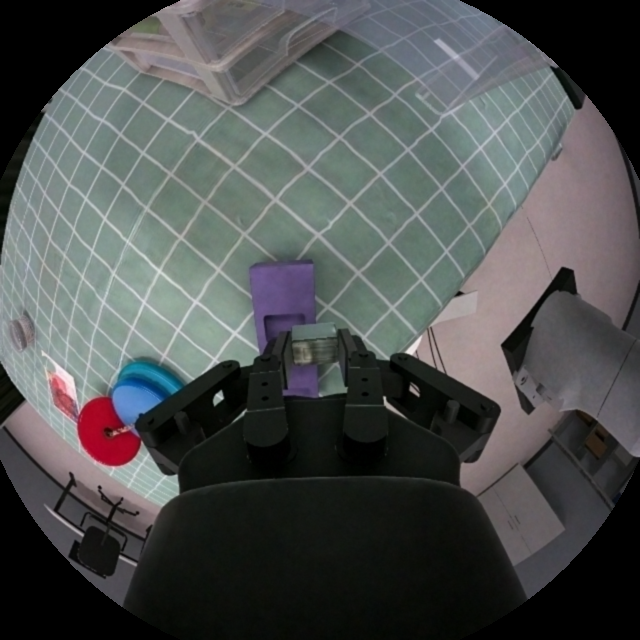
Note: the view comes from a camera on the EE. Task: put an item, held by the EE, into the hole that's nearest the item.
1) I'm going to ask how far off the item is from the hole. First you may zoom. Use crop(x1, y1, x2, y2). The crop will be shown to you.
crop(220, 270, 380, 430)
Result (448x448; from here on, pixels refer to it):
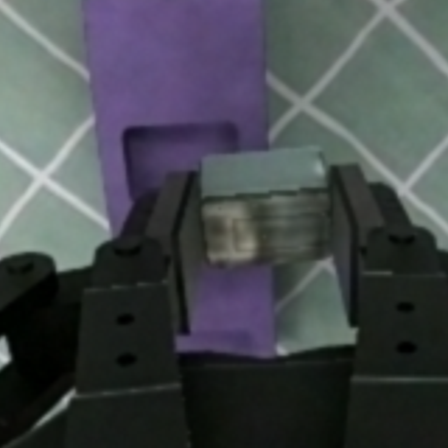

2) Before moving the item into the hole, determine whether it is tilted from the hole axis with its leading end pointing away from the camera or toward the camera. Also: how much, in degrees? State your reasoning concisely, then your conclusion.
Leading end at [262, 185]
10 mm back along its center line: [265, 209]
If it were straight, that would be at [265, 202]
The difference has a component of 7.1 px away from the camera
At about 3.73 px/mm, that's 7.1 / 3.73 = 1.9 mm
Its rear end leans asin(1.9 / 10) = 11° that way, so its leading end points toward the camera
Answer: Toward, 11°

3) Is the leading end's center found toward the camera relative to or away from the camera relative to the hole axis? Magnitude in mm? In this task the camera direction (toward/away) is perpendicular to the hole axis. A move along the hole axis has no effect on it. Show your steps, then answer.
Leading end at [262, 185], hole at [182, 164]
Gap along the axis ≈ 19.9 mm
Pushed straight in, it lands at [258, 155]
Its miss has a component of 8.9 px toward the camera
Scale that way ≈ 3.3 px/mm
Offset = 8.9 / 3.3 = 2.7 mm
Answer: Toward, 2.7 mm

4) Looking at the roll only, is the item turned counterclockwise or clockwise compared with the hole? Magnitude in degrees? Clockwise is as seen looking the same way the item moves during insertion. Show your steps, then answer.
Across its leading end, its midline runs from [202, 190] to [323, 179]
Matched to the hole, that would run from [202, 188] to [323, 181]
So it's rolled about 2° counterclockwise
Answer: Counterclockwise, 2°

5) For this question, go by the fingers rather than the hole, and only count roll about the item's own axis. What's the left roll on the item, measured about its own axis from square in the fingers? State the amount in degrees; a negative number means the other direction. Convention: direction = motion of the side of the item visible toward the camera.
1
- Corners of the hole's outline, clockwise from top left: [120, 127], [237, 120], [241, 199], [130, 205]
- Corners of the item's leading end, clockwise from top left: [197, 153], [322, 143], [323, 213], [207, 223]
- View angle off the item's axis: 36°
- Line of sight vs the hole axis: 23°
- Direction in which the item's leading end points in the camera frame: [-0.08, -0.53, 0.84]
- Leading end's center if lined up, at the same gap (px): [178, 194]
